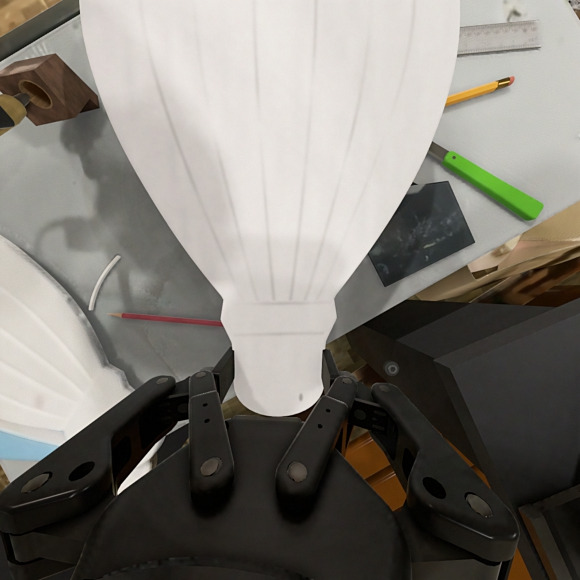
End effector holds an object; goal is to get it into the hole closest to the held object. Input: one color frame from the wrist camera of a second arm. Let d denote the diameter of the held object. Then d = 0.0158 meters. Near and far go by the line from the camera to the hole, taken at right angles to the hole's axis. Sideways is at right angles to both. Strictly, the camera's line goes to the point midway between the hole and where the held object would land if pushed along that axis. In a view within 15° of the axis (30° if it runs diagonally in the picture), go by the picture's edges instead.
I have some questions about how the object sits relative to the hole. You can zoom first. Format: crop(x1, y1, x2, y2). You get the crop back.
crop(0, 50, 100, 150)
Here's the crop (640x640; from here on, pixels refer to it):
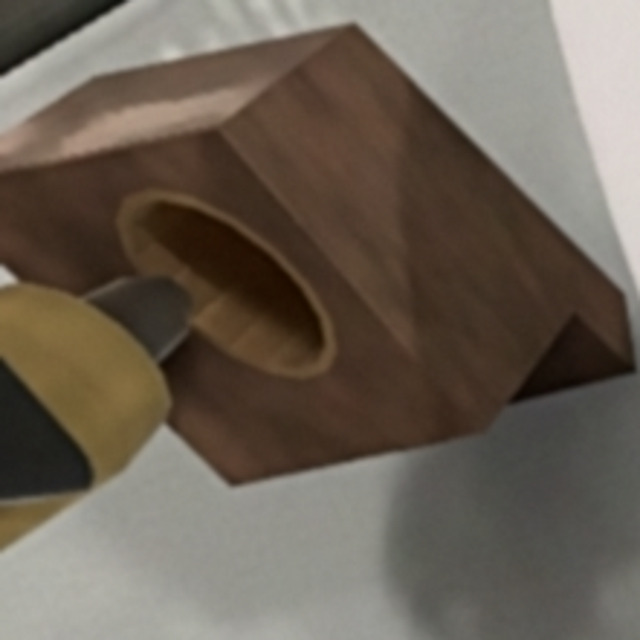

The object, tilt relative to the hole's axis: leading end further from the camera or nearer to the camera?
Nearer

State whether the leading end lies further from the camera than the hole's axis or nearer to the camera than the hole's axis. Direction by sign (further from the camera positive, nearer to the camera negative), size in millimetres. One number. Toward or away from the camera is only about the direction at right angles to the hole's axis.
+2.6

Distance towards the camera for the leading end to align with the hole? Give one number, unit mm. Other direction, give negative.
+2.6

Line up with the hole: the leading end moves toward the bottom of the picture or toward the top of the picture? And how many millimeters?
Down, 2.4 mm

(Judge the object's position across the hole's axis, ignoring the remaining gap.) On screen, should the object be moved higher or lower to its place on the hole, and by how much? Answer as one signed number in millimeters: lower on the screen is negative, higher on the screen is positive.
-2.4 mm
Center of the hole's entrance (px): [230, 288]
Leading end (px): [175, 292]
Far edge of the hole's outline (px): [192, 322]
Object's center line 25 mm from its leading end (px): [62, 371]
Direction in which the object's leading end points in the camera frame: [-0.07, -0.88, 0.47]
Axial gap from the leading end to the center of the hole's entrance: 5.5 mm
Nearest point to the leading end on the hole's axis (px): [214, 303]
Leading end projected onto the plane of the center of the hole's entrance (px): [192, 276]
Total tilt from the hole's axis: 7.9 degrees
